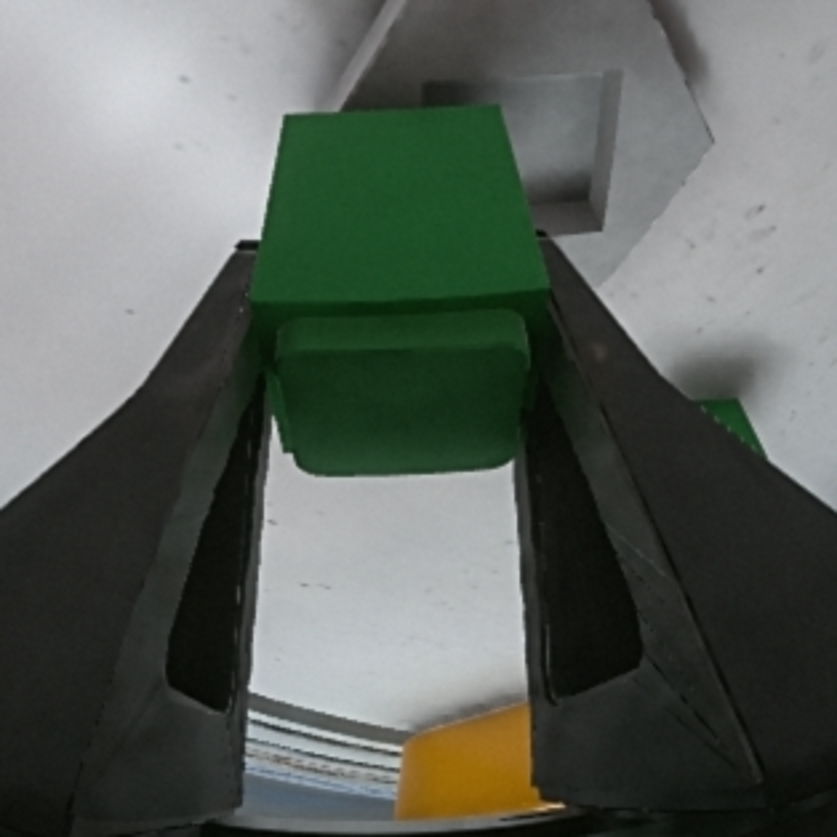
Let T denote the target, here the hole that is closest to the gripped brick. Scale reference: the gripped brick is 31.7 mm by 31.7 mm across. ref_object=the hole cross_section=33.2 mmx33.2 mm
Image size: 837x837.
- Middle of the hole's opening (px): (519, 163)
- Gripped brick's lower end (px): (395, 193)
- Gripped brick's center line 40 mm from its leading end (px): (403, 399)
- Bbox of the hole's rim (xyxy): [420, 69, 623, 245]
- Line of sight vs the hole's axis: 34.1°
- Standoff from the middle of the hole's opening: 9 mm
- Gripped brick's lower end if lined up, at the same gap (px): (529, 193)
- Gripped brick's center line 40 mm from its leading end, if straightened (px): (405, 384)
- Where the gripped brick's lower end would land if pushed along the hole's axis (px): (393, 163)
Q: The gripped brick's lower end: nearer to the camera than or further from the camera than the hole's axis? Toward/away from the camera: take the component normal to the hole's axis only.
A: Nearer
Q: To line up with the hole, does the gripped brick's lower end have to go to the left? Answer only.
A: No
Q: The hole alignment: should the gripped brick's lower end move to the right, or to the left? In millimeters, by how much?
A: Right, 21 mm
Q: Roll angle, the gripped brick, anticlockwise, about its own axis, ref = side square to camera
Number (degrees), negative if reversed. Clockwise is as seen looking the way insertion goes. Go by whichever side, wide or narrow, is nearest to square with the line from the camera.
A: 0.0
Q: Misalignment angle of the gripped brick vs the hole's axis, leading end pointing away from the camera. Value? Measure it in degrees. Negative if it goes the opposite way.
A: -4.0
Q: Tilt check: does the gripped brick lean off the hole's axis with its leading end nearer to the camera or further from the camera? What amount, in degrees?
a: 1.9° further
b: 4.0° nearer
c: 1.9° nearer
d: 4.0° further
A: b
